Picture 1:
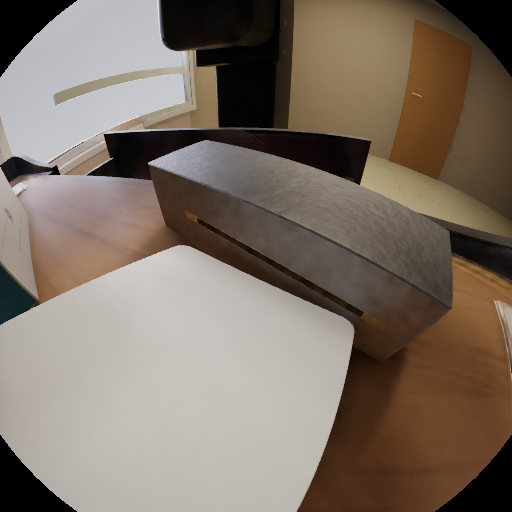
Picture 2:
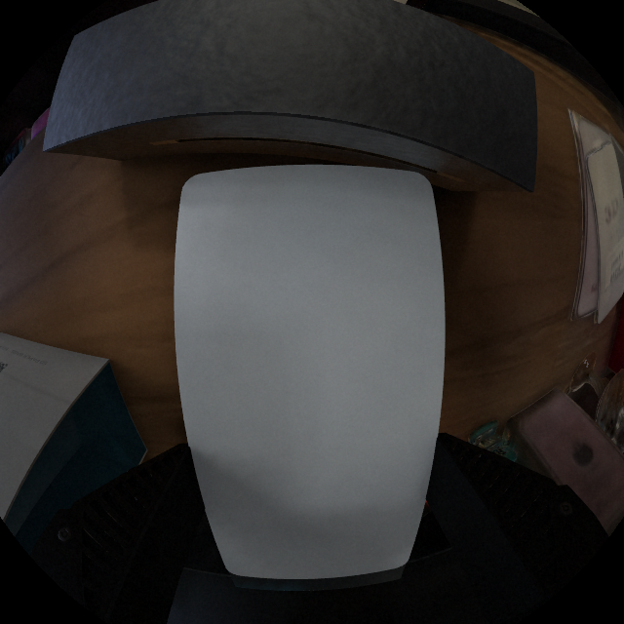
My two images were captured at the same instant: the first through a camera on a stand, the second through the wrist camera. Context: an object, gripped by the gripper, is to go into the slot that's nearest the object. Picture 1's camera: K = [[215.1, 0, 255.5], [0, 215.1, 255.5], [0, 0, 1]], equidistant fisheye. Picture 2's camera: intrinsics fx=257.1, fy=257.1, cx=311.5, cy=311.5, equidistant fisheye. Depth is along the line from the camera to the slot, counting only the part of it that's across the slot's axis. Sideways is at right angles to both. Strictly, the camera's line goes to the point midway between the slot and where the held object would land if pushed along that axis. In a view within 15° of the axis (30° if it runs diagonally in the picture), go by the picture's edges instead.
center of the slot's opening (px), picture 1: [266, 259]
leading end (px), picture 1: [258, 281]
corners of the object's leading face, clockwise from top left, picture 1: [188, 244], [349, 318], [345, 324], [187, 250]
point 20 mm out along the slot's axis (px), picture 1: [231, 294]
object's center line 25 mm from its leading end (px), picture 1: [220, 314]
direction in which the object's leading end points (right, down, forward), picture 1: [0.46, -0.30, 0.83]
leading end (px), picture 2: [307, 166]
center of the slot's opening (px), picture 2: [309, 143]
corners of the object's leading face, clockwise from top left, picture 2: [191, 174], [421, 172], [418, 176], [194, 178]
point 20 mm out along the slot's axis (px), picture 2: [301, 209]
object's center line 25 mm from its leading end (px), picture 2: [309, 240]
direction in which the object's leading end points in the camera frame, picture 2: [-0.03, -1.00, 0.00]
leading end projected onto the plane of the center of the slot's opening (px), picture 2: [310, 149]
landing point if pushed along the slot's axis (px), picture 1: [266, 272]

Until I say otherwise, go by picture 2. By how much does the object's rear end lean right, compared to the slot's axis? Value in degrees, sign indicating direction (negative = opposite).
7

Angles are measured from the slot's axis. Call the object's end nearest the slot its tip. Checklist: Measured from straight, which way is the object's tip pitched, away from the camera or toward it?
The tip is pitched 23° away from the camera.

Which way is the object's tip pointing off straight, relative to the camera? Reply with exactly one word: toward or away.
away

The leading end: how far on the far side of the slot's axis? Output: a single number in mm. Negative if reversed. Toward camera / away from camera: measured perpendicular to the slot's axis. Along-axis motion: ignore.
7.4

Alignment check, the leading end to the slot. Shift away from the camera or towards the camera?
towards

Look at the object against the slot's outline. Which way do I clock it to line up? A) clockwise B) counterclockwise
A

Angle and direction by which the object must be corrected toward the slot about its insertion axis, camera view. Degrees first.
2° clockwise
